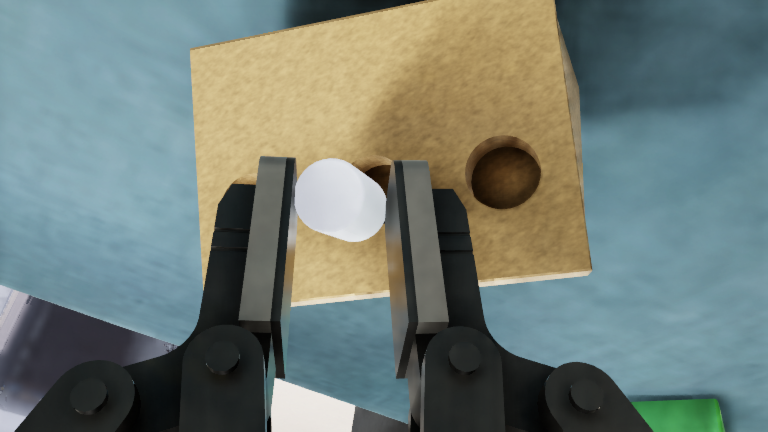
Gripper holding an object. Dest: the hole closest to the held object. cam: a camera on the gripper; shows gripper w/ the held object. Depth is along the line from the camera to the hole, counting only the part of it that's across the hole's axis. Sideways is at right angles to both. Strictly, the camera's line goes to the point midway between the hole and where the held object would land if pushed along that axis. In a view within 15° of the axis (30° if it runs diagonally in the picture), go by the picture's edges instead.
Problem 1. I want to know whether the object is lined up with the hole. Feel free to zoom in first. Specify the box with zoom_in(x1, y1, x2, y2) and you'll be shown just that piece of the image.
zoom_in(270, 100, 470, 300)
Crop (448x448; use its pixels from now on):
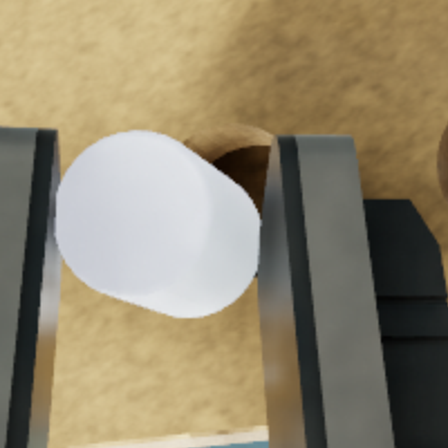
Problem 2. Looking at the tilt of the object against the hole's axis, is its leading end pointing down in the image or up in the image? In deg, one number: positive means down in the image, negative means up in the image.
1
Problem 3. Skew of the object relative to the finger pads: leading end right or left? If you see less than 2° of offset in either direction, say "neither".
Right
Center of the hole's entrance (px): (228, 202)
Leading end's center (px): (191, 243)
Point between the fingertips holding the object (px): (163, 253)
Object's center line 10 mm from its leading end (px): (161, 228)
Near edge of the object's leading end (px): (255, 278)
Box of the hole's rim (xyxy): [152, 123, 307, 282]
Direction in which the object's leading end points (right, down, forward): [0.24, 0.13, 0.96]
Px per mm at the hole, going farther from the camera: 9.3
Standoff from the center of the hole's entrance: 6.9 mm
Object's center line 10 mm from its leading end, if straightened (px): (160, 229)
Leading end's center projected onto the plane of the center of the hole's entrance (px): (210, 252)
